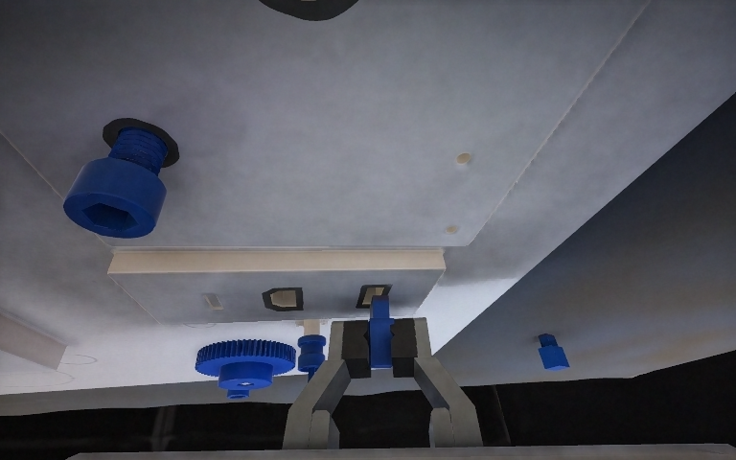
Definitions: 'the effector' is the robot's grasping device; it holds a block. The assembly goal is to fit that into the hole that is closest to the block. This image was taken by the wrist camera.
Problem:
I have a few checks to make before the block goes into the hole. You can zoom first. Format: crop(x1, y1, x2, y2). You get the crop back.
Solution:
crop(310, 260, 420, 370)
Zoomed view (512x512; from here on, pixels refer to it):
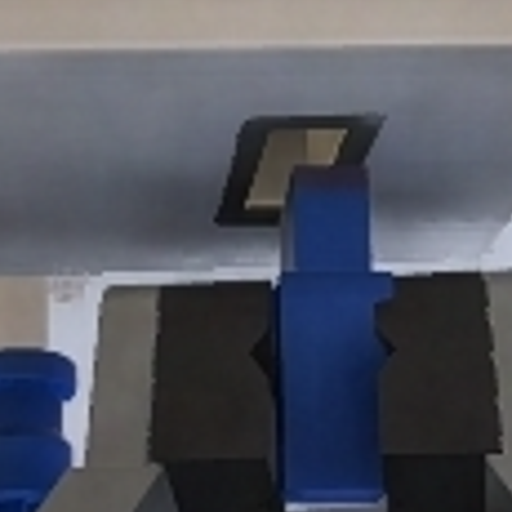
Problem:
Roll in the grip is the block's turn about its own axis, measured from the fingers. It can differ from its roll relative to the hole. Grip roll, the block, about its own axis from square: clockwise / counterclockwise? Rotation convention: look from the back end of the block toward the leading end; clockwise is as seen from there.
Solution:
clockwise
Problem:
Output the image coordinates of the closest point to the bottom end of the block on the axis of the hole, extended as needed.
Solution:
(295, 190)
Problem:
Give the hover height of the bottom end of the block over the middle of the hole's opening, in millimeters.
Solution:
2 mm
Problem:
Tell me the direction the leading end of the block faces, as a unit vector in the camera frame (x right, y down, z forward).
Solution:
[-0.02, -0.87, 0.49]
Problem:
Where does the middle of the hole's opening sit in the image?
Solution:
(294, 174)
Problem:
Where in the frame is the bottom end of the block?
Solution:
(320, 197)
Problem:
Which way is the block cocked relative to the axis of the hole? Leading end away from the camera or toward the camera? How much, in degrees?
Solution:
toward, 5.2 deg
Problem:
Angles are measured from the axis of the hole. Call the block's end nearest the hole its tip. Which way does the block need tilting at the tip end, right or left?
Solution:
Left
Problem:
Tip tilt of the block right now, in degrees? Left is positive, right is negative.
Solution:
-4.5°
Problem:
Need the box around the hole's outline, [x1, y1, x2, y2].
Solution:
[240, 127, 353, 216]
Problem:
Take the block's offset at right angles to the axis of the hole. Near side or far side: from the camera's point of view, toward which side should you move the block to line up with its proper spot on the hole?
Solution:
Near side
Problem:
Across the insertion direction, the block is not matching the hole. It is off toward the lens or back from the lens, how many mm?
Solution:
Back from the lens, 2 mm.
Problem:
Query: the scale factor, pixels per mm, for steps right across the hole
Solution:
10.8
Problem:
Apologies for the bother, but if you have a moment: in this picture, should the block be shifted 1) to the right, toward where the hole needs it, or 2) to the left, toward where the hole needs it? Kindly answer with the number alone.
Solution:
2
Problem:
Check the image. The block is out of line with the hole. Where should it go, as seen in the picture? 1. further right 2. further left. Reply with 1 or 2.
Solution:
2
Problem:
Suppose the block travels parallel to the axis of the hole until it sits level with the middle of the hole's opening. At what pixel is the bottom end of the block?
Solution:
(318, 181)
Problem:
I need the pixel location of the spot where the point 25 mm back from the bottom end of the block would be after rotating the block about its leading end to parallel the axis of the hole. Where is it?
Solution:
(353, 479)
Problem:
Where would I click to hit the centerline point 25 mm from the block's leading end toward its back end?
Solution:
(330, 485)
